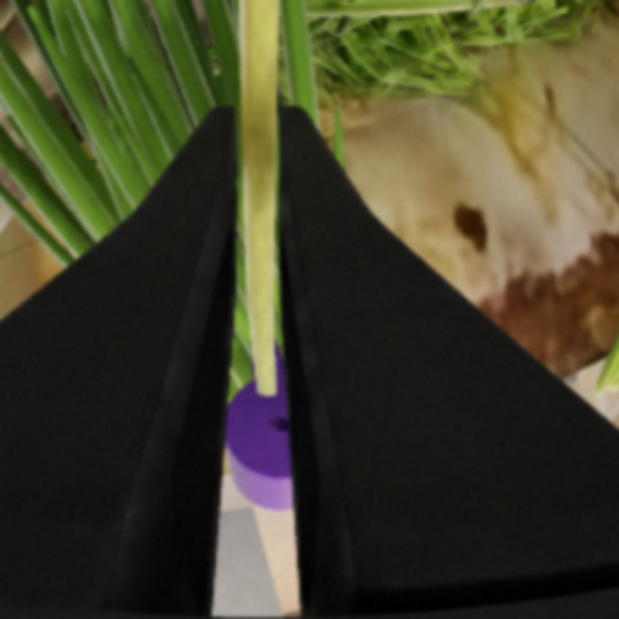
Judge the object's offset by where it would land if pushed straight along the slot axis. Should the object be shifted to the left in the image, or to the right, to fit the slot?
It should be shifted to the right.
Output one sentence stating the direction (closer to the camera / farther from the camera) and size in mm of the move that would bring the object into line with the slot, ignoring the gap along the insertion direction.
Move it 5 mm closer to the camera.
